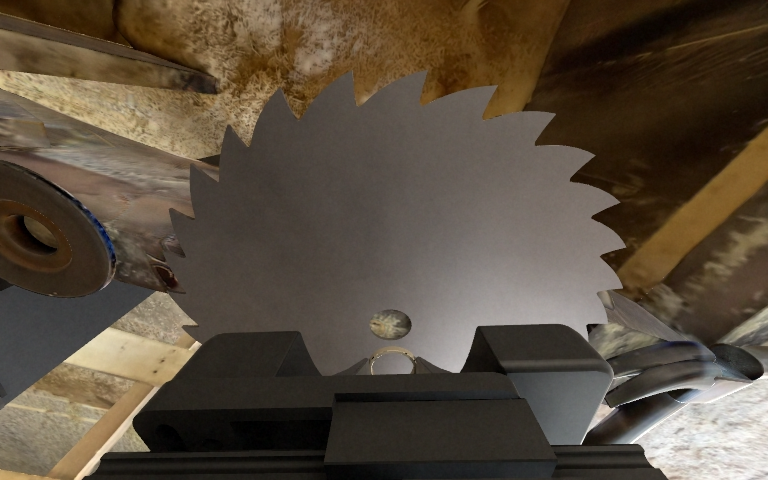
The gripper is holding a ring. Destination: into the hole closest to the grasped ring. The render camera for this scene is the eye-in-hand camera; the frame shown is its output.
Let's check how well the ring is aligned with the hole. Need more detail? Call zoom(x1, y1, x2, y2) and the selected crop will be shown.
zoom(340, 290, 470, 420)
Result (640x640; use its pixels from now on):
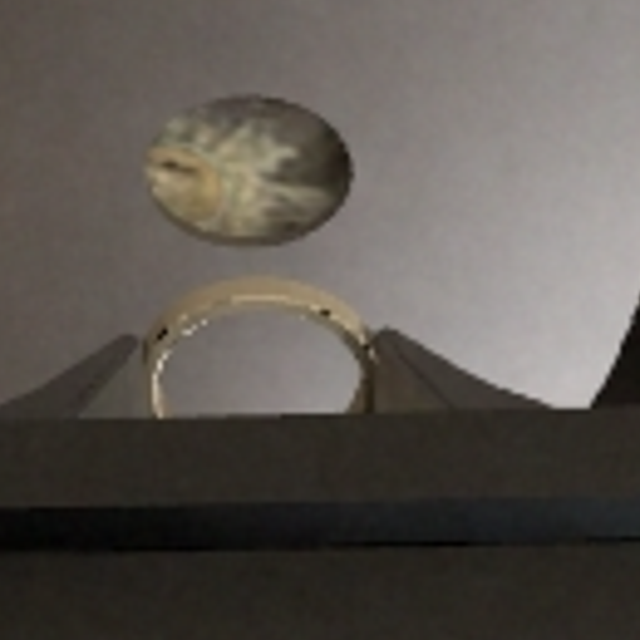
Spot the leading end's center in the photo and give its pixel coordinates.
(258, 370)
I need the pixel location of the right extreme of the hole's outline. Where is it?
(353, 173)
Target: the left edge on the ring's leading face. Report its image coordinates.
(138, 372)
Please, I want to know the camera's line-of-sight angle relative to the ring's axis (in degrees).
48
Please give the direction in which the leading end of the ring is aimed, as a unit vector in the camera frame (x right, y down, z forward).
[0.01, -0.35, 0.94]
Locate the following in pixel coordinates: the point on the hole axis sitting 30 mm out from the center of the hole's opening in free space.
(252, 360)
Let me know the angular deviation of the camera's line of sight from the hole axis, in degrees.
46
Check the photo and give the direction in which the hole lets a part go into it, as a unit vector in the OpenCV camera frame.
[0.01, -0.45, 0.89]
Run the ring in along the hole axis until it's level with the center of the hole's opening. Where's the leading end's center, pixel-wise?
(254, 188)
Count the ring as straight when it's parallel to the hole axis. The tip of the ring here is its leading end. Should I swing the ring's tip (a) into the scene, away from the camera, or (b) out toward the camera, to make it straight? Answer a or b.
b
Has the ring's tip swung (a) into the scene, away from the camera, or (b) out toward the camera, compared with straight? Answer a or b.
a
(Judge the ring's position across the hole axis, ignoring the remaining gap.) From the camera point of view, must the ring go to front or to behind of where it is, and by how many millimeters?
To front, 2.7 mm
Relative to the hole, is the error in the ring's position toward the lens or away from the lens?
Away from the lens
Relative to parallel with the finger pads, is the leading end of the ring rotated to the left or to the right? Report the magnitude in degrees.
Can't tell exactly from this view: probably between 28° left and 15° right. I'd look again from closer, or from another side.
